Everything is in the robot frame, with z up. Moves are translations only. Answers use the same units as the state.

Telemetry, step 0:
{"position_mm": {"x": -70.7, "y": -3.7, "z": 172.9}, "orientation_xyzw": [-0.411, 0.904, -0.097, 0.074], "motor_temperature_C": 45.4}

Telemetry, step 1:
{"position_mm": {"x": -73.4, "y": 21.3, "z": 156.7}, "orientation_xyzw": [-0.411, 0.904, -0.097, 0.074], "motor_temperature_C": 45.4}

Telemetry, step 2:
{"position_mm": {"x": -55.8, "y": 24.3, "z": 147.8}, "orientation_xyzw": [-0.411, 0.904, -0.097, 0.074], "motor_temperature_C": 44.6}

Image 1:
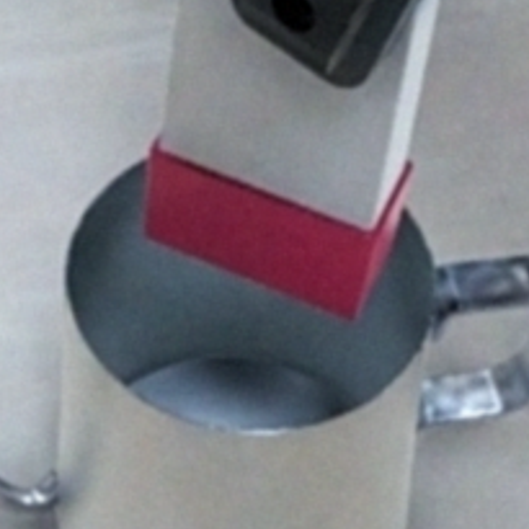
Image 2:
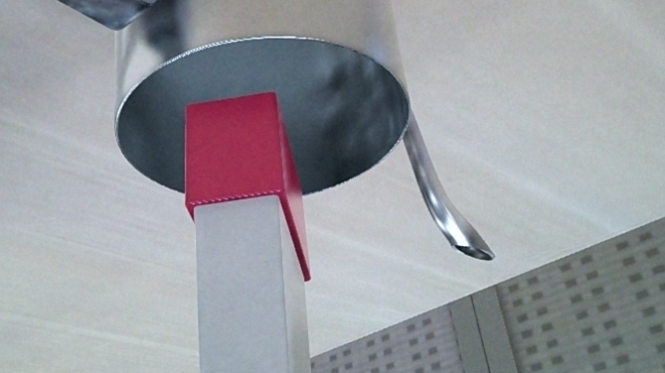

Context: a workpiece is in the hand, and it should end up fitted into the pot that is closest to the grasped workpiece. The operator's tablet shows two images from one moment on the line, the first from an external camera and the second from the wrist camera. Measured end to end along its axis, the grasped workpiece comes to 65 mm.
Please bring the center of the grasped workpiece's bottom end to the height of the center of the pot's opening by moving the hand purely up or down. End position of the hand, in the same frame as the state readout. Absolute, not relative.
{"x": -55.8, "y": 24.3, "z": 142.4}
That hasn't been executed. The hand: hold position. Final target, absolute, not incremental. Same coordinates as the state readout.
{"x": -55.8, "y": 24.3, "z": 147.8}
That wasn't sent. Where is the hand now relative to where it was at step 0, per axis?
{"x": 14.9, "y": 28.0, "z": -25.1}
